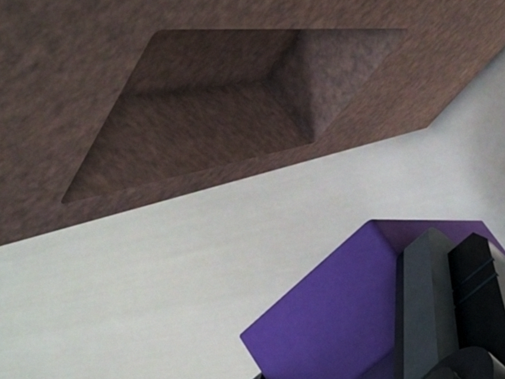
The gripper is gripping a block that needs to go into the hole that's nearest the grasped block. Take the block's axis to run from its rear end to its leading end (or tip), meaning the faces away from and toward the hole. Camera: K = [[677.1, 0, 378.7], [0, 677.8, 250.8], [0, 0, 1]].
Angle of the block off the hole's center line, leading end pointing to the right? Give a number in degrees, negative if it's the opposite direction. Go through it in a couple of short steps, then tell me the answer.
Leading end at [379, 268]
10 mm back along its center line: [408, 308]
If it were straight, that would be at [410, 307]
The difference has a component of 2.8 px to the left
At about 5.02 px/mm, that's 2.8 / 5.02 = 0.6 mm
Its rear end leans asin(0.6 / 10) = 3° that way, so its leading end points to the right
Answer: 3

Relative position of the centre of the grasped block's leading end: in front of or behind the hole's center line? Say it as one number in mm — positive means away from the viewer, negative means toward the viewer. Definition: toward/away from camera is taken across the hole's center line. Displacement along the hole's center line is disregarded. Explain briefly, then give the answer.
Leading end at [379, 268], hole at [259, 103]
Gap along the axis ≈ 31.4 mm
Pushed straight in, it lands at [285, 151]
Its miss has a component of 52.7 px away from the viewer
Scale that way ≈ 1.91 px/mm
Offset = 52.7 / 1.91 = 27.6 mm
Answer: 27.6

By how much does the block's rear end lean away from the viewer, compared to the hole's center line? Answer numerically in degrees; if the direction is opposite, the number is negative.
-6

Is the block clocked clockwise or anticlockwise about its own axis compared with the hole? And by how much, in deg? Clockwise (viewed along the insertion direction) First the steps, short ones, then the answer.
Across its leading end, its midline runs from [325, 314] to [438, 219]
Matched to the hole, that would run from [335, 311] to [429, 220]
So it's rolled about 13° clockwise
Answer: 13° clockwise

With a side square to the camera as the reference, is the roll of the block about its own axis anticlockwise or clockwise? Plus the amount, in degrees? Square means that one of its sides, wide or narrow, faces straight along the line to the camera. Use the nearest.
22° anticlockwise
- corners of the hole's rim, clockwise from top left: [155, 29], [409, 28], [314, 142], [58, 205]
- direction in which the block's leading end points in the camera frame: [-0.57, -0.79, 0.23]
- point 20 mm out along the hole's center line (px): [333, 194]
